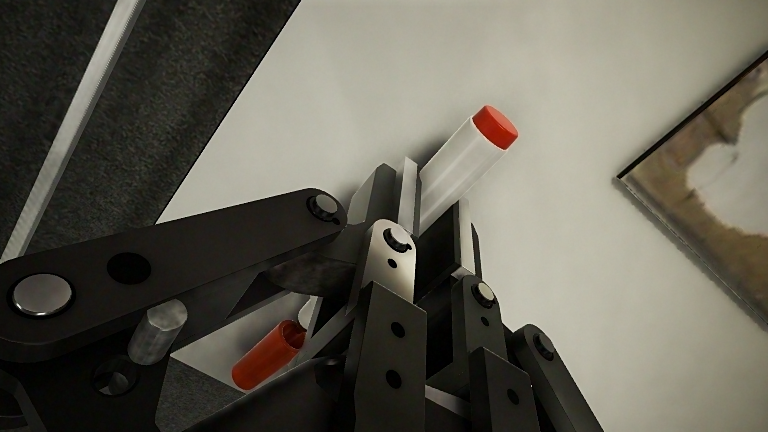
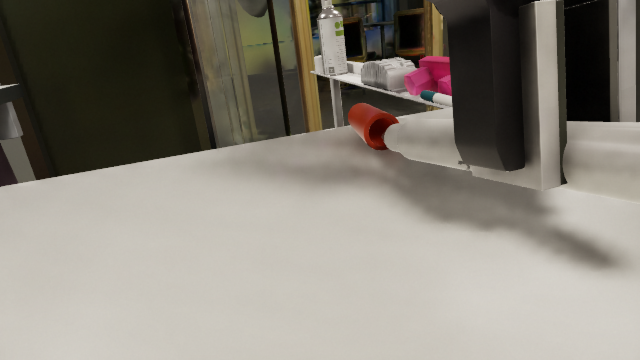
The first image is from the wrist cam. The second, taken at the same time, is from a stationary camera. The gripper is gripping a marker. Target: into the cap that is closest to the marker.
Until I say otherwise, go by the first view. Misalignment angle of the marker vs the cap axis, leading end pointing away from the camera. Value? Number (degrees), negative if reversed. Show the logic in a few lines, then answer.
If it were straight, the marker would be seen about 52° from end-on
It's seen about 39° from end-on
Its rear end leans 52 - 39 = 13° closer to the camera, so its leading end points farther from the camera
Answer: +13
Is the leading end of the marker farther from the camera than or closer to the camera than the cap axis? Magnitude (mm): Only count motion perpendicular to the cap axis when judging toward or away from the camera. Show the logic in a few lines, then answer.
The first view: leading end at (296, 333), cap at (294, 335)
The second view: leading end at (382, 135), cap at (382, 132)
Let g be the gap along the axis, d the offset away from the first view's camera, and s the offset downward in the first view
s ≈ -0.4 mm
In the first view it looks 1.2 mm out along the axis: 0.78 g + 0.63 d = 1.2
In the second view it looks 1.3 mm across the axis (down is positive): 0.96 d + 0.27 s = 1.3
Solving: g = 0.4 mm, d = 1.5 mm
Answer: 1.5 mm farther
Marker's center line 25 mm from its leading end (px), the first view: (324, 303)
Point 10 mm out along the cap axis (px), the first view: (309, 323)
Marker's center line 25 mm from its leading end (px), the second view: (412, 139)
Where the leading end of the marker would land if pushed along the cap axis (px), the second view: (382, 135)
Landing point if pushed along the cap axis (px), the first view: (295, 333)
